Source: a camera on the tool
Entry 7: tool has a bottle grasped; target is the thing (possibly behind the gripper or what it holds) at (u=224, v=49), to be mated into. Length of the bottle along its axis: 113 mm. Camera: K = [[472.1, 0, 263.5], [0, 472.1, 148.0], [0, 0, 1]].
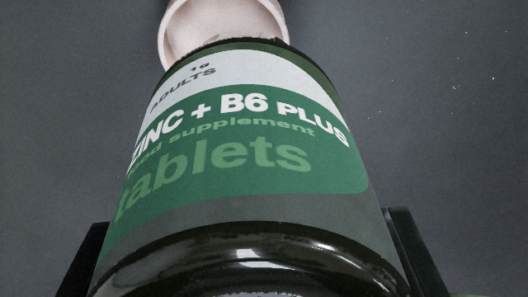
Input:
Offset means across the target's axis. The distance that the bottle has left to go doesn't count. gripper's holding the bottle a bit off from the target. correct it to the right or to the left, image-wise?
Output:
to the left

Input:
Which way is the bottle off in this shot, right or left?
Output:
It's off to the right.

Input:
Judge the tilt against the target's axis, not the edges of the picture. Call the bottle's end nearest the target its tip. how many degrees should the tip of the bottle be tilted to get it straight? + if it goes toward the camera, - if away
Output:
+3.2°

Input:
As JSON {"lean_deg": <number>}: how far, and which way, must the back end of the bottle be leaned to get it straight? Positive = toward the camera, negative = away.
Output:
{"lean_deg": -3.2}

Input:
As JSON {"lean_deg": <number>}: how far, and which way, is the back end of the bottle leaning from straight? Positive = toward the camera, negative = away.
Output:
{"lean_deg": 3.2}

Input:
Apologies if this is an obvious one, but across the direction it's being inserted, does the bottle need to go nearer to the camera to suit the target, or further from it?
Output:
nearer

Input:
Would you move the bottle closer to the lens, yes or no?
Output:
Yes
